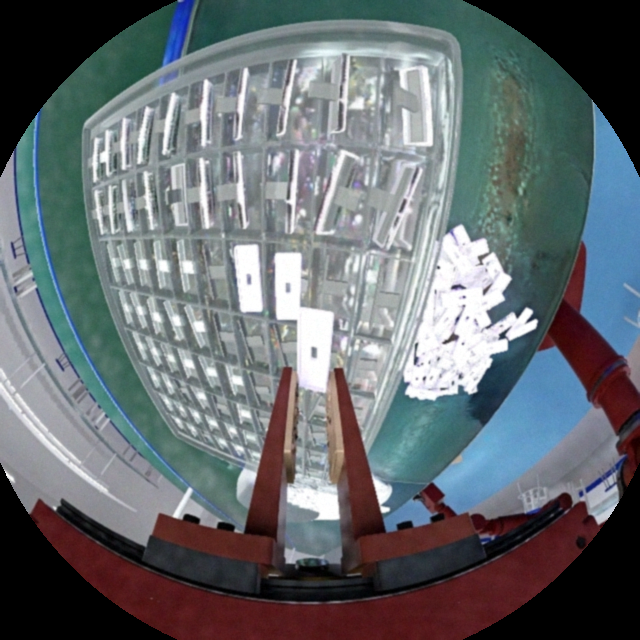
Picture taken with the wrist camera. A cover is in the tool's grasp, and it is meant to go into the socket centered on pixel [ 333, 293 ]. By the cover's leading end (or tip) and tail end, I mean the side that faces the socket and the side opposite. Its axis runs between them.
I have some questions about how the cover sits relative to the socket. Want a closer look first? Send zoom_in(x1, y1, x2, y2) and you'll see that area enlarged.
zoom_in(170, 200, 430, 460)
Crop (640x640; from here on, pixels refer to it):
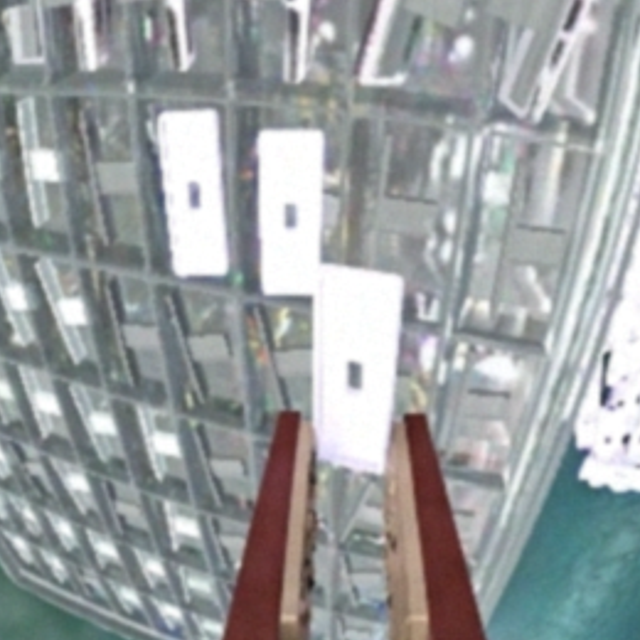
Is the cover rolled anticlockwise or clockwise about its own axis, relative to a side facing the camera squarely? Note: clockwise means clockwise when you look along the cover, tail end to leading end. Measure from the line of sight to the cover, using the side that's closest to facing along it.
Anticlockwise
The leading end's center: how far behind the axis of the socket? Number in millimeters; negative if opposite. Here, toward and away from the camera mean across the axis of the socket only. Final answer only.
+9
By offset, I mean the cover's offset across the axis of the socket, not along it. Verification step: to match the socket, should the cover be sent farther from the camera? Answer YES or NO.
NO
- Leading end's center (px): (356, 372)
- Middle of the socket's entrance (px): (402, 229)
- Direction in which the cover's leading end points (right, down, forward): [0.25, -0.48, 0.84]
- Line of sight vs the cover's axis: 40.1 degrees
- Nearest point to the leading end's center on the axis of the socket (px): (359, 320)
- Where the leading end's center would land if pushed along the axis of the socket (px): (397, 274)
